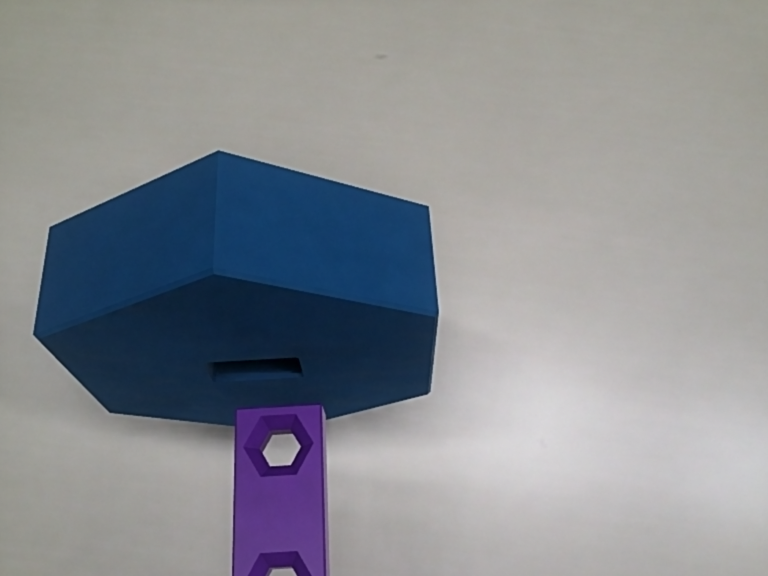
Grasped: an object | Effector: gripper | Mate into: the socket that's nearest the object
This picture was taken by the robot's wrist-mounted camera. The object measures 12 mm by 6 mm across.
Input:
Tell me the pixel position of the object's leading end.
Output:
[281, 410]
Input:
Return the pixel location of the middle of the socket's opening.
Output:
[254, 370]
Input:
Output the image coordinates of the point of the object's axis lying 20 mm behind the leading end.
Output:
[281, 559]
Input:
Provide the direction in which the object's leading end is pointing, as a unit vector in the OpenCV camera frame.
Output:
[-0.05, -0.91, 0.40]
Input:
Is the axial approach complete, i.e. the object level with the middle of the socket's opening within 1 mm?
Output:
no
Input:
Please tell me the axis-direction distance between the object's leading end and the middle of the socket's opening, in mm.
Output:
8.8 mm
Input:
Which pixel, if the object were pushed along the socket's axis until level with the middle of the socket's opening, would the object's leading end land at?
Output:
[281, 353]
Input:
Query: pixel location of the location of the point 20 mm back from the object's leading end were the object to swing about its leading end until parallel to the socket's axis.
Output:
[281, 558]
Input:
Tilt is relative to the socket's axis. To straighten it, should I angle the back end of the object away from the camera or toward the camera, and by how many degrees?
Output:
Toward the camera, 3 degrees
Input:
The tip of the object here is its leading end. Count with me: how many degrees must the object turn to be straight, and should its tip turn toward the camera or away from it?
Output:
3 degrees, away from the camera.
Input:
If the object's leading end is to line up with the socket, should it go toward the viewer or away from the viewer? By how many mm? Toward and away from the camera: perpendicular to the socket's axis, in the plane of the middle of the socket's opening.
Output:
away, 6.5 mm
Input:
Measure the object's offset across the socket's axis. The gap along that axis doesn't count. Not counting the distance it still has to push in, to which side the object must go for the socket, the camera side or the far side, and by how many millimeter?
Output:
To the far side, 6.5 mm.
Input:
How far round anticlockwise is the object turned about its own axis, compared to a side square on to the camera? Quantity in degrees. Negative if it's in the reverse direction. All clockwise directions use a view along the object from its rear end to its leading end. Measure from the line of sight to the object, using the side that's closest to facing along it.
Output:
8
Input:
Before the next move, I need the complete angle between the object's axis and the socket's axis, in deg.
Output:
3°
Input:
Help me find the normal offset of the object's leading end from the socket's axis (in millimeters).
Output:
7.6 mm
